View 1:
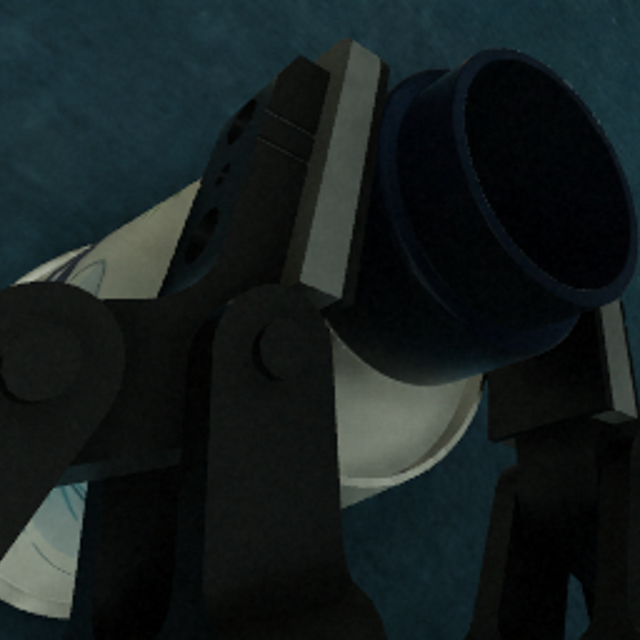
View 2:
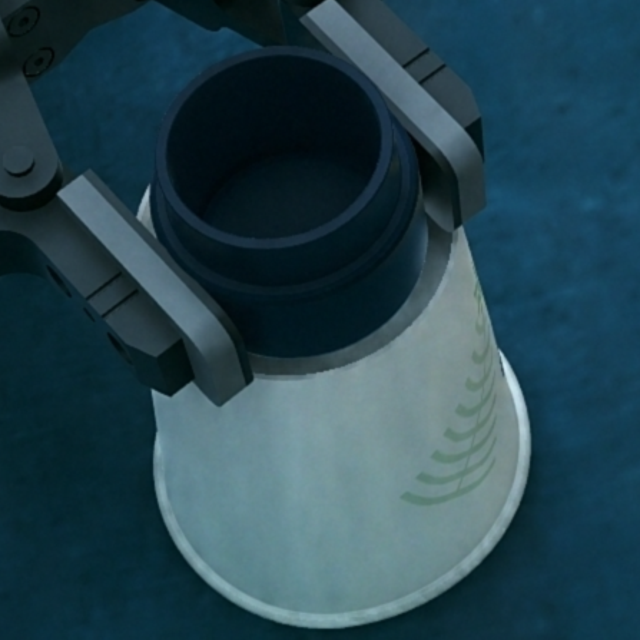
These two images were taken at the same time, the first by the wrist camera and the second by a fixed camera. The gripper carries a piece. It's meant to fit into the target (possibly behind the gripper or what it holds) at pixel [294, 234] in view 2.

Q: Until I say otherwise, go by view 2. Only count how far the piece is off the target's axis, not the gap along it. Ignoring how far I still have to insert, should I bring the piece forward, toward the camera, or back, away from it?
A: I should bring it back.
